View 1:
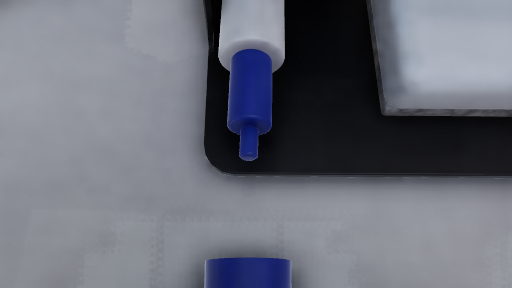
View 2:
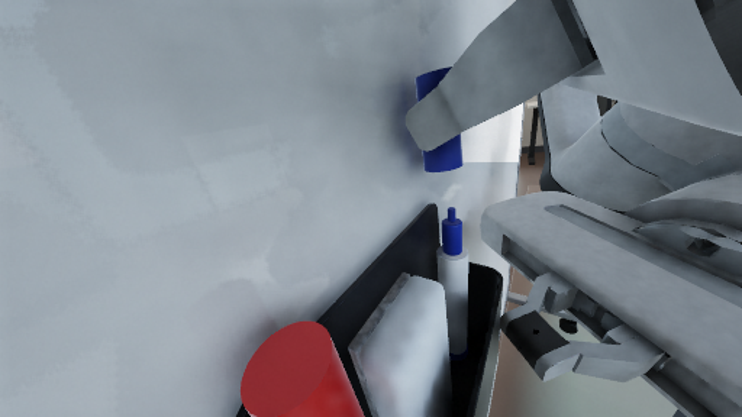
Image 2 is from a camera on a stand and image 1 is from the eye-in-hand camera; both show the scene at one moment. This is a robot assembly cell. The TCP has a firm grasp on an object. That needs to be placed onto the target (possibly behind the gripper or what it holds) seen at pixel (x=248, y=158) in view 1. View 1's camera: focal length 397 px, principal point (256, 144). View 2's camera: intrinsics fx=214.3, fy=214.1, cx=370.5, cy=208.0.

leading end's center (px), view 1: (248, 261)
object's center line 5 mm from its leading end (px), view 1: (248, 285)
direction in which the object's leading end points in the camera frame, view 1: [0.00, -0.93, 0.36]
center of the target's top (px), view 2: (451, 208)
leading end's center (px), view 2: (442, 166)
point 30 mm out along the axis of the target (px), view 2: (449, 152)
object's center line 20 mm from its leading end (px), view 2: (439, 125)
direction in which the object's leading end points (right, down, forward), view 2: [0.21, 0.90, 0.37]
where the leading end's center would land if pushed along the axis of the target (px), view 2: (445, 207)
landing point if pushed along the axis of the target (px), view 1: (249, 163)
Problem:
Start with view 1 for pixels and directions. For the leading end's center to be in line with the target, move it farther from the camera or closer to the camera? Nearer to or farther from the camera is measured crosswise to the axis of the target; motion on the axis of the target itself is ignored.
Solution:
closer
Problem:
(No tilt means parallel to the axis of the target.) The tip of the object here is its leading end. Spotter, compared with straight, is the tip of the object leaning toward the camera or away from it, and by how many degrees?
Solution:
Toward the camera, 2°
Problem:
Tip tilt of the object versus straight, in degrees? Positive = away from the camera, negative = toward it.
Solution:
-2°
